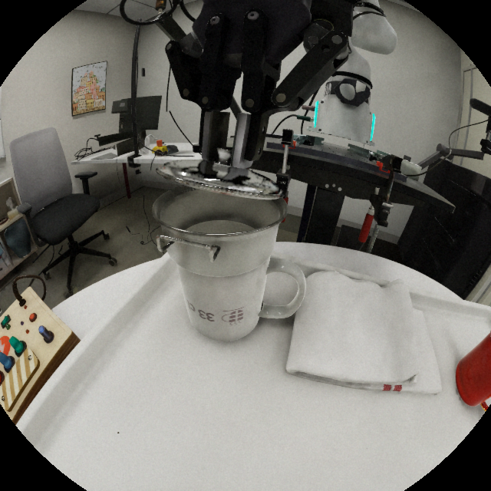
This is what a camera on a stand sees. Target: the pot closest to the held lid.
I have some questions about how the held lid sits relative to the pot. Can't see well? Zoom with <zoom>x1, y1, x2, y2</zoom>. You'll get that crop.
<zoom>100, 130, 310, 340</zoom>
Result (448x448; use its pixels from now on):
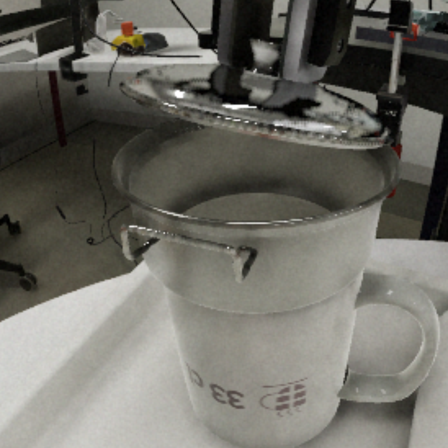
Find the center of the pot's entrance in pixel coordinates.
(256, 148)
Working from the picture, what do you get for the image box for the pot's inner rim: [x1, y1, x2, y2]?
[117, 109, 394, 220]
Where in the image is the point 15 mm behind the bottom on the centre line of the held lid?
(263, 65)
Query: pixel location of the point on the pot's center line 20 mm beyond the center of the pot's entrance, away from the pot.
(257, 93)
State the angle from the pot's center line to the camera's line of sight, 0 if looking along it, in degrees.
68
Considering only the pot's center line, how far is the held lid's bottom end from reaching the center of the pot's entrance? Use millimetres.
14.3 mm
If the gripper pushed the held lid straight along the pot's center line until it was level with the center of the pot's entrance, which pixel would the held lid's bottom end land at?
(253, 148)
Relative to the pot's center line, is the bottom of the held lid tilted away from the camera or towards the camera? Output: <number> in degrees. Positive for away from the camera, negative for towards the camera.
-8
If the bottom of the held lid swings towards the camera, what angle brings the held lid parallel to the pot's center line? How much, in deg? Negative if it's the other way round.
-8
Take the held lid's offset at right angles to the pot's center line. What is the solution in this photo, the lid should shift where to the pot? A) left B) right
B
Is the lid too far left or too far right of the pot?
left
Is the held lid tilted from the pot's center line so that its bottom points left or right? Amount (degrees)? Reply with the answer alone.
11° left
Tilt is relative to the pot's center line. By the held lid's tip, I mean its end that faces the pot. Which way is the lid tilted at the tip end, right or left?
Left
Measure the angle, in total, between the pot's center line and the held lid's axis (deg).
14
